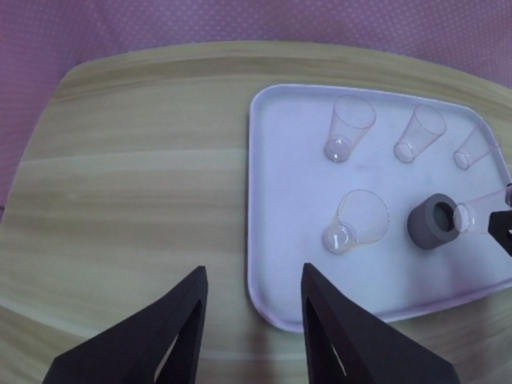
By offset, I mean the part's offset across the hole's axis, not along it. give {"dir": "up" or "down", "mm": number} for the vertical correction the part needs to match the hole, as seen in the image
{"dir": "up", "mm": 8.0}
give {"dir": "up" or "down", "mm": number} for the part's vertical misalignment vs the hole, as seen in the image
{"dir": "down", "mm": 8.0}
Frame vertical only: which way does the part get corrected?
Toward the top
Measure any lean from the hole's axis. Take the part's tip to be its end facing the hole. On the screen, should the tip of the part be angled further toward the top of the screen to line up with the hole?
No
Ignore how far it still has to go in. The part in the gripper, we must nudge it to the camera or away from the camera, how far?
To the camera, 7.4 mm.
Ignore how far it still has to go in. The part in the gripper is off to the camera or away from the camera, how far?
Away from the camera, 7.4 mm.
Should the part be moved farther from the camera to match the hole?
No
